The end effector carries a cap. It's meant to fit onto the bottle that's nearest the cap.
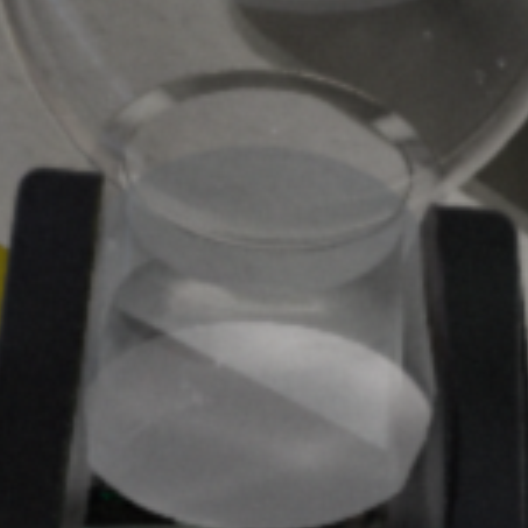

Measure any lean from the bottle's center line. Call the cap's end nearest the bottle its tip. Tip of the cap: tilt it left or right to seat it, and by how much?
Right by 3°

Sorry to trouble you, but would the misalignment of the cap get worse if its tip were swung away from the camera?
Yes

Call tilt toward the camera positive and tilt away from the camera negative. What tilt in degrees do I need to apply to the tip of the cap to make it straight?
+5°

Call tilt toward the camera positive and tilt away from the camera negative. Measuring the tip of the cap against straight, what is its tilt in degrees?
-5°
